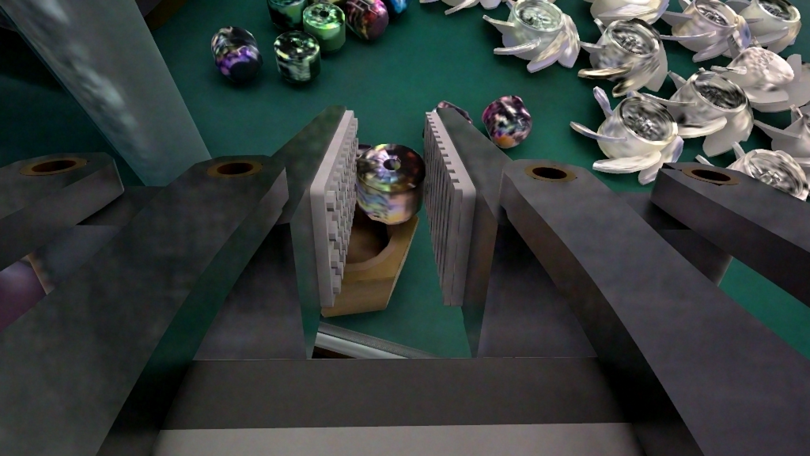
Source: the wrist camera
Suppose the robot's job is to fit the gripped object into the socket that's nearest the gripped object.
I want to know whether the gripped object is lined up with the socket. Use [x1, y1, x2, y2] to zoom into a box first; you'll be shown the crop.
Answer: [270, 120, 530, 380]
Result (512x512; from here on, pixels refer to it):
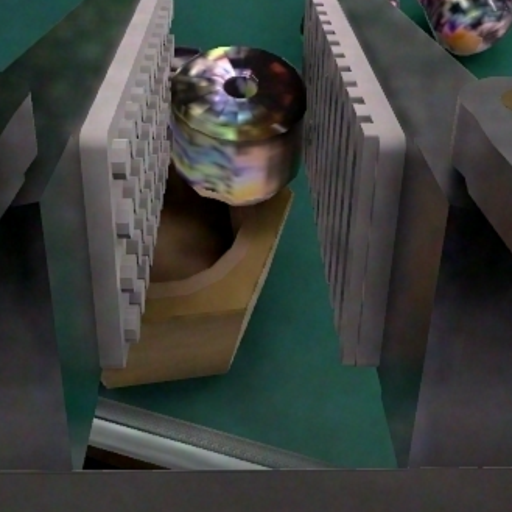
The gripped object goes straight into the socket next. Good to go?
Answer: No. Tilt the gripped object's top 4° right and 12° towards the camera, pivoting on its bottom. Shift the gripped object 10.8 mm left and 4.9 mm towards the camera. Then guide it straight in.
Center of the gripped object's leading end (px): [236, 173]
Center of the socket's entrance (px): [158, 203]
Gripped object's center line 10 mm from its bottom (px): [238, 123]
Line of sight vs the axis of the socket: 28°
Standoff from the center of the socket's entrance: 2.8 mm
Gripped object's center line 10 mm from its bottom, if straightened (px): [243, 136]
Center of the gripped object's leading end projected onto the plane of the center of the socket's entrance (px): [234, 182]
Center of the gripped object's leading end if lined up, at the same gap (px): [158, 194]
